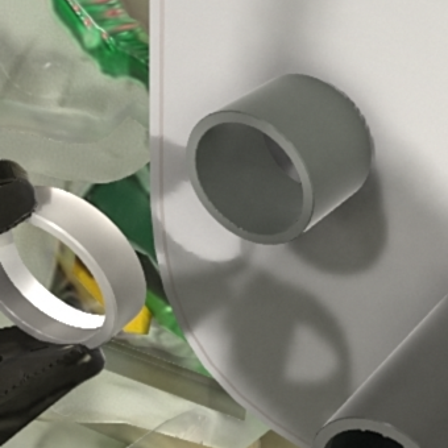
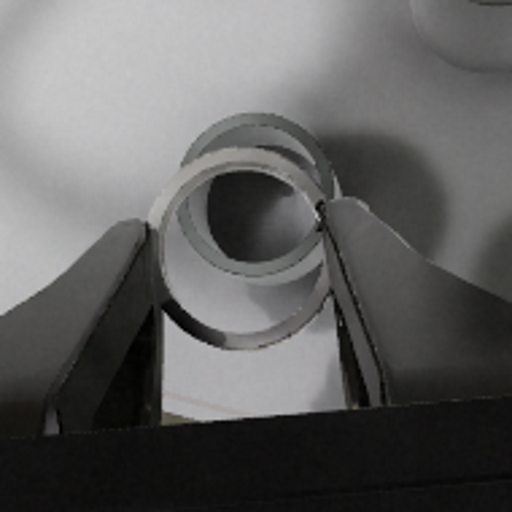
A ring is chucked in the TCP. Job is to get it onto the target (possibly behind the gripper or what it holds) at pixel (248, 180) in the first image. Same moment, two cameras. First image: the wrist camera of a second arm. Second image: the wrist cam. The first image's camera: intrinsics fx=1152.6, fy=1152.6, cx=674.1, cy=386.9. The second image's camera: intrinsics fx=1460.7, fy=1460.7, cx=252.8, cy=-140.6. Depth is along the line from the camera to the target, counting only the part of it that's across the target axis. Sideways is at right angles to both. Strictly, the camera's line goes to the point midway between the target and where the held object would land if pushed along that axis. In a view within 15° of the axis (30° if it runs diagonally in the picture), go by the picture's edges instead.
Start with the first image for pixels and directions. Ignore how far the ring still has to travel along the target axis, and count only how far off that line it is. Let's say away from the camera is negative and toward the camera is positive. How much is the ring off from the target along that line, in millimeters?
-11.0 mm
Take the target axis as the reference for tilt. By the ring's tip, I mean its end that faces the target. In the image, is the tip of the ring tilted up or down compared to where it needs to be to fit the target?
up
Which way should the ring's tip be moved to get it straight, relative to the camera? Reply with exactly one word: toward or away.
away
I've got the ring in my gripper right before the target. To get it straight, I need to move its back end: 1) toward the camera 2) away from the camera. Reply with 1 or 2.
1
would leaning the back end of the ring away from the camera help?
no
